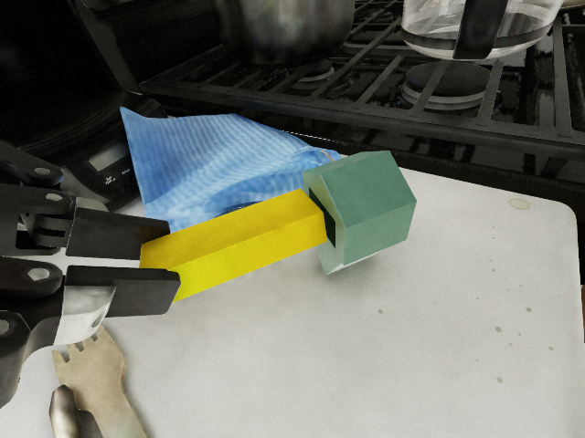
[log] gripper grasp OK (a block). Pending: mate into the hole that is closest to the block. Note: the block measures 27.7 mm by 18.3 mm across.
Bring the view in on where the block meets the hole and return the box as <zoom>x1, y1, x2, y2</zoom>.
<zoom>90, 100, 370, 380</zoom>
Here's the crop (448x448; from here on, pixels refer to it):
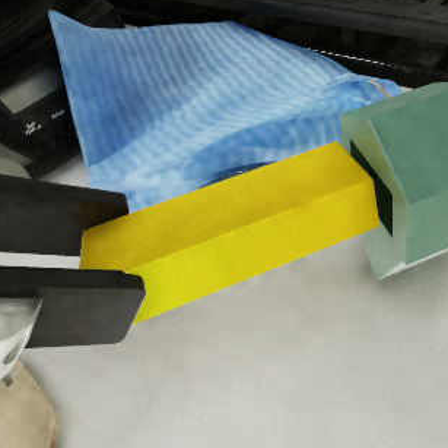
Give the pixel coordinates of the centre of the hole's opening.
(370, 186)
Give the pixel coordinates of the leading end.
(358, 181)
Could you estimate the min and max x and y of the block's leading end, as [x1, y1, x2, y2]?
[337, 139, 380, 227]
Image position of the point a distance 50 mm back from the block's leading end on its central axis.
(206, 238)
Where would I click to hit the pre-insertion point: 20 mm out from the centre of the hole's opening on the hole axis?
(311, 208)
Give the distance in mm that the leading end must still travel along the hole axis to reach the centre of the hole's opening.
2.3 mm
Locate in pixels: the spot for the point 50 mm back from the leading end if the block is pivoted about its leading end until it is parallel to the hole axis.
(206, 237)
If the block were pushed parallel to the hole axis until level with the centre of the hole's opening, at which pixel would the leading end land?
(364, 179)
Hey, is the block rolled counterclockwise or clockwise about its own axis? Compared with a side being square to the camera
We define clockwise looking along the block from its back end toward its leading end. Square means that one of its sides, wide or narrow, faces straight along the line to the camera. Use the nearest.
Clockwise
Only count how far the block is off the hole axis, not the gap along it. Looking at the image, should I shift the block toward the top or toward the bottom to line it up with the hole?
Shift it toward the bottom of the image.
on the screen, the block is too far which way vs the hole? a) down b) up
b
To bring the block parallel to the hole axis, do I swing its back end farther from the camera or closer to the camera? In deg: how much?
0.0°
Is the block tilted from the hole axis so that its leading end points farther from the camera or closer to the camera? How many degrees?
0.0°
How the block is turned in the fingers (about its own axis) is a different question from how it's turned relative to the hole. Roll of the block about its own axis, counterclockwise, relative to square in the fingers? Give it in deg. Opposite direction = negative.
11.5
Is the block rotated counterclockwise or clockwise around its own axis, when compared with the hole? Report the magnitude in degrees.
Counterclockwise, 10.8°
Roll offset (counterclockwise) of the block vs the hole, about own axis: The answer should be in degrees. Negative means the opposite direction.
10.8
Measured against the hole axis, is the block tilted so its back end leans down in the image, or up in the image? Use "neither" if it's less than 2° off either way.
neither
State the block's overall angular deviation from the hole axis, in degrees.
0.2°
